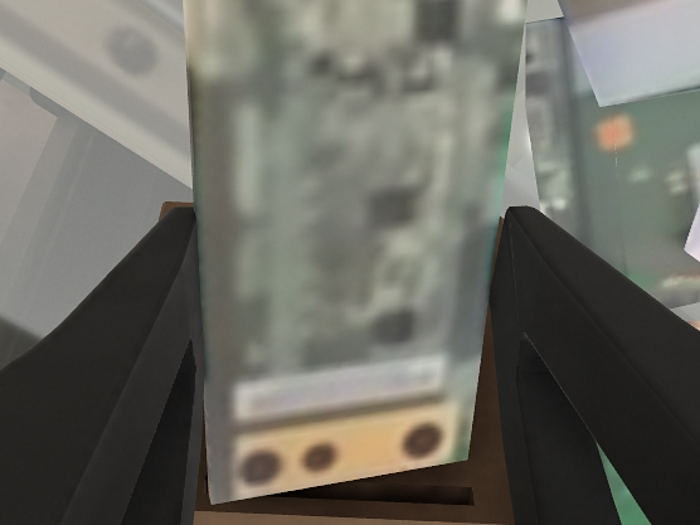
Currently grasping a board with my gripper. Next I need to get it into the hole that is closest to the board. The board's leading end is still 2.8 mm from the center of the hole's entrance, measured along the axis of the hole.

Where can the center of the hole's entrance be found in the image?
[338, 490]
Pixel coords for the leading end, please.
[341, 477]
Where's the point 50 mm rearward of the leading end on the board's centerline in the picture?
[357, 104]
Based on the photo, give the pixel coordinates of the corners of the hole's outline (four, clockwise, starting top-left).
[205, 475], [472, 487], [474, 505], [202, 493]
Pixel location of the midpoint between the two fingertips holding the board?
[351, 250]
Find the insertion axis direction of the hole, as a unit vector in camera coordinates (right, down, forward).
[-0.03, 0.75, 0.66]
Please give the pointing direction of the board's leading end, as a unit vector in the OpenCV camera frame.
[-0.02, 0.85, 0.52]
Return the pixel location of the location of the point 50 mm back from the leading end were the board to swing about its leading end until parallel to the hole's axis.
[368, 144]
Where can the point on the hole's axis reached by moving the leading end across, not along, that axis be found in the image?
[339, 476]
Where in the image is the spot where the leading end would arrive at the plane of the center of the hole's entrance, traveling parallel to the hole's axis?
[340, 490]
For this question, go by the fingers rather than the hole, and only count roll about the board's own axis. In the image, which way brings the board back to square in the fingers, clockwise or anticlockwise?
clockwise
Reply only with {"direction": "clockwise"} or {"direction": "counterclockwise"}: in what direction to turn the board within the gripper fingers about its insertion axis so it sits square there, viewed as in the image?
{"direction": "clockwise"}
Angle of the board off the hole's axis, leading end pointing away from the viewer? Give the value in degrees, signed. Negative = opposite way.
-10
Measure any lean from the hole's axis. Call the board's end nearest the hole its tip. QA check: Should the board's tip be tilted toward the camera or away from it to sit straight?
The tip should be tilted 10° away from the camera.
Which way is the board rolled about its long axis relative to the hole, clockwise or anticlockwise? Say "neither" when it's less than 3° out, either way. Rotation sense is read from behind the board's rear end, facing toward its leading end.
Anticlockwise
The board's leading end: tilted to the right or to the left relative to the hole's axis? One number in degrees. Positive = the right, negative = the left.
2
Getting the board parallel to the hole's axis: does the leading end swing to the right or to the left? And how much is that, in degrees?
Left, 2°
